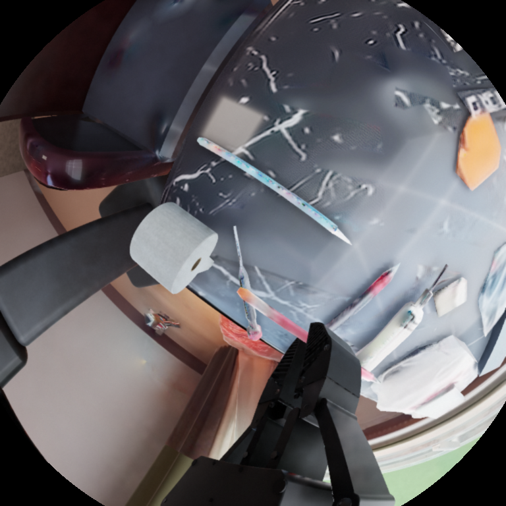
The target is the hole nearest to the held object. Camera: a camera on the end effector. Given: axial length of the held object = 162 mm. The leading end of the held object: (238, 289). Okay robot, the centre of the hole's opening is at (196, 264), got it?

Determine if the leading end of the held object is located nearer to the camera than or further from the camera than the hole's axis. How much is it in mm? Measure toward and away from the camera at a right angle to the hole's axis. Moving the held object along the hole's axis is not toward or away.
Hard to tell from this view: somewhere between 8 mm nearer and 6 mm further. I'd look again from closer, or from another side.

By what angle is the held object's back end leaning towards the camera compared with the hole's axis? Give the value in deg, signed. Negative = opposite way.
-0.5

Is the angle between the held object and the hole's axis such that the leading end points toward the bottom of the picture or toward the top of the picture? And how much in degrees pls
1.4 deg up

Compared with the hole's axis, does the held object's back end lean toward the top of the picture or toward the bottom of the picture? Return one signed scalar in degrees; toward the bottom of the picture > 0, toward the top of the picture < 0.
1.4

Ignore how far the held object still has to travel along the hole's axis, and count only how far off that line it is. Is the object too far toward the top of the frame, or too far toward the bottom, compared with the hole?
Too far toward the top

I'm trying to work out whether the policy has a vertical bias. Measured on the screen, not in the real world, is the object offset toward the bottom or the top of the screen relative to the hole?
Top

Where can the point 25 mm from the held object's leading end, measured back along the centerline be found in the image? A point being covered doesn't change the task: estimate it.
(267, 310)

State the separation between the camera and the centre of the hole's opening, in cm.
14.3 cm

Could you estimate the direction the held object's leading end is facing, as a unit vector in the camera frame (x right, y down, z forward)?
[-0.80, -0.60, 0.01]

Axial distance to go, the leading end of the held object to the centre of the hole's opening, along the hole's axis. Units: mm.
34 mm

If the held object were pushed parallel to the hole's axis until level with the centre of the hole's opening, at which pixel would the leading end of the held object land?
(198, 260)

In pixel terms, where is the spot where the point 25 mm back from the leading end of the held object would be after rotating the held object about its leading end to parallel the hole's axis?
(268, 310)
